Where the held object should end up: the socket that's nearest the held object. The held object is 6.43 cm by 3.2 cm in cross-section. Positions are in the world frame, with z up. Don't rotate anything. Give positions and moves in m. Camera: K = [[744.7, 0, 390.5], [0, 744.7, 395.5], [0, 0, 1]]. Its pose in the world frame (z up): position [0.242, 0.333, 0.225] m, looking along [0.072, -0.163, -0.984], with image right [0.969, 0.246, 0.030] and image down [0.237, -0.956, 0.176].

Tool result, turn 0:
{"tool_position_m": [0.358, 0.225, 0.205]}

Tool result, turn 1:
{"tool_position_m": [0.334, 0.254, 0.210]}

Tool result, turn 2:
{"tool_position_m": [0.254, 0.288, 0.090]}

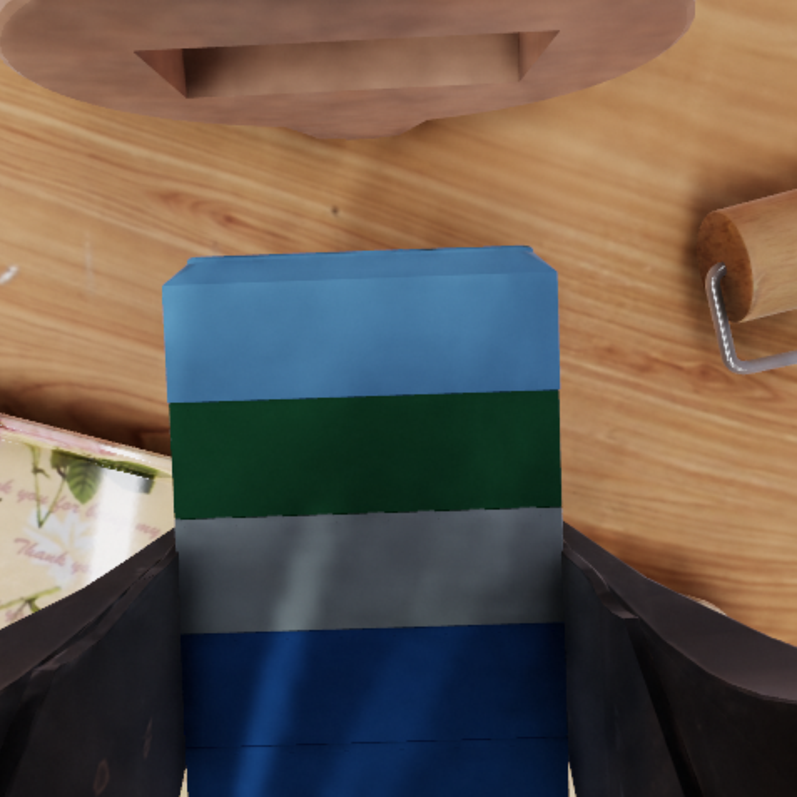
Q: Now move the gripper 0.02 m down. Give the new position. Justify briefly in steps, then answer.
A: Now at [0.254, 0.288, 0.090]
Move by [0.000, 0.000, -0.020]
x: 0.254 + 0.000 = 0.254
y: 0.288 + 0.000 = 0.288
z: 0.090 - 0.020 = 0.070
Answer: [0.254, 0.288, 0.070]

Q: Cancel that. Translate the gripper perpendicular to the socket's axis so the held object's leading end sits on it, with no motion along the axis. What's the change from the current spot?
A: [0.000, 0.000, 0.000]
